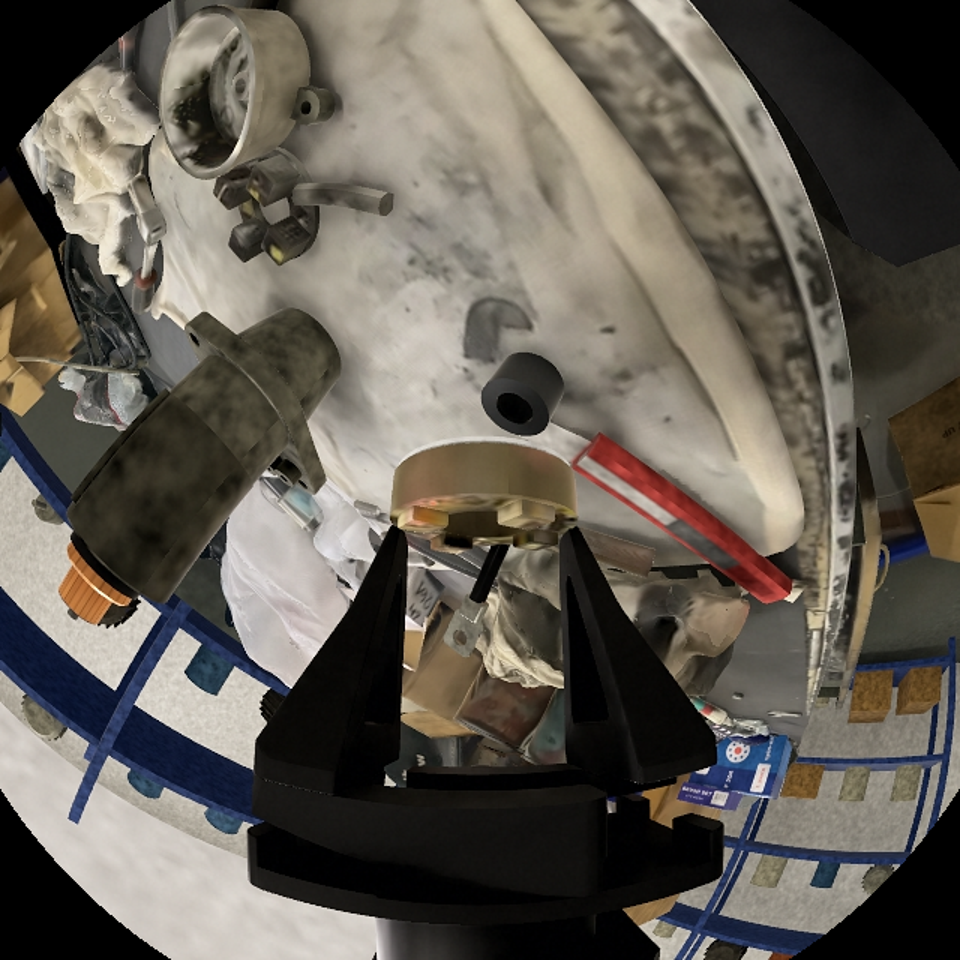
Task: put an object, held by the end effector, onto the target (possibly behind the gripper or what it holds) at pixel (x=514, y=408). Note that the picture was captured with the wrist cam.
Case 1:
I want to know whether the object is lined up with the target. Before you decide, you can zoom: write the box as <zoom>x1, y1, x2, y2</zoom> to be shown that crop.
<zoom>220, 260, 700, 740</zoom>
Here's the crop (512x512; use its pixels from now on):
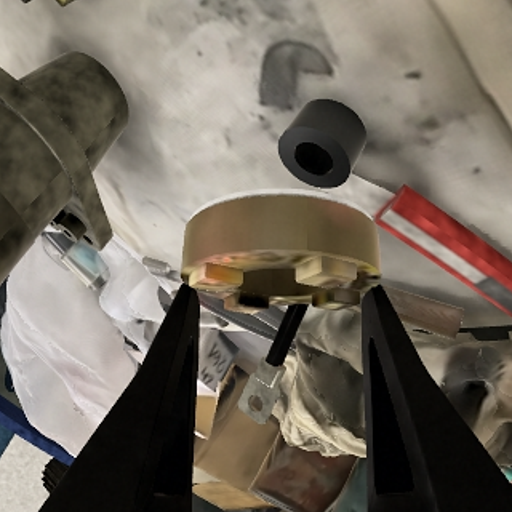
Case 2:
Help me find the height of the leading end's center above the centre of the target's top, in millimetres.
31.0 mm
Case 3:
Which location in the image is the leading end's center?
(281, 232)
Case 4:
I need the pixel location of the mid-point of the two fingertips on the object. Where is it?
(281, 292)
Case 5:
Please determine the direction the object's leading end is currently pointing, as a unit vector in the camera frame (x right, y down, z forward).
[0.01, -0.93, 0.38]
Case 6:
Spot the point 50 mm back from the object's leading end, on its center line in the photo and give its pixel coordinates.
(279, 415)
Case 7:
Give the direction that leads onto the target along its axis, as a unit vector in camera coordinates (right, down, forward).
[0.45, -0.73, 0.51]
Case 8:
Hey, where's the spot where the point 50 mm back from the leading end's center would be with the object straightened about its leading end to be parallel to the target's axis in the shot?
(187, 387)
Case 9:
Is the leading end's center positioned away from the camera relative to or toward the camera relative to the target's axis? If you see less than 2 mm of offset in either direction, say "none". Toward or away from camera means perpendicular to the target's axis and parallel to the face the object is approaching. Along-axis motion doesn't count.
none
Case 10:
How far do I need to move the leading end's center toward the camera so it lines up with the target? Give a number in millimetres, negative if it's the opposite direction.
-1.2
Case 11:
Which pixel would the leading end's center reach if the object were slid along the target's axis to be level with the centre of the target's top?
(323, 162)
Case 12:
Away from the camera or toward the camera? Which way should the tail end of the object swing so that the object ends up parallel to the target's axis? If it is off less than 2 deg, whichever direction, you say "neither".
toward
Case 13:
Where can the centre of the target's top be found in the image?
(313, 159)
